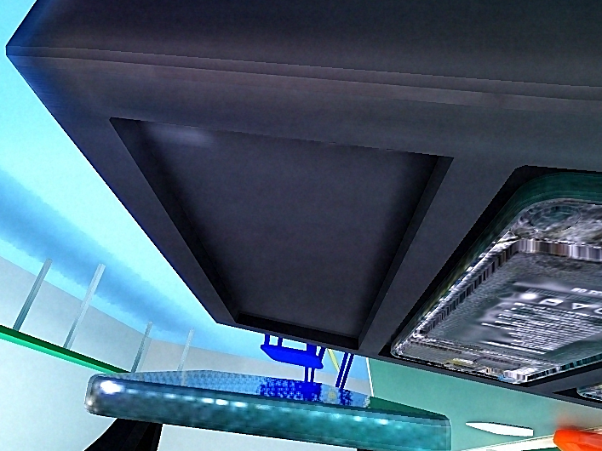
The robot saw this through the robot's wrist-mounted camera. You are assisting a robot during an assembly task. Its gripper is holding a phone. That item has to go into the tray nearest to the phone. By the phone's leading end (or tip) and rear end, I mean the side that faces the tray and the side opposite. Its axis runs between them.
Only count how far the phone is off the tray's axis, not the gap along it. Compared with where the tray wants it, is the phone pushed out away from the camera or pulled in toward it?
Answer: Pulled in

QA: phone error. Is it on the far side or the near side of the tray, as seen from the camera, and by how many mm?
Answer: Near side, 3.7 mm

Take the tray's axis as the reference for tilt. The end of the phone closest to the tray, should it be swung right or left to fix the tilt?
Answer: It should be swung right.

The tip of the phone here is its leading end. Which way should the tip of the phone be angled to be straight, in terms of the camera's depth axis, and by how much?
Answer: Away from the camera, 9°
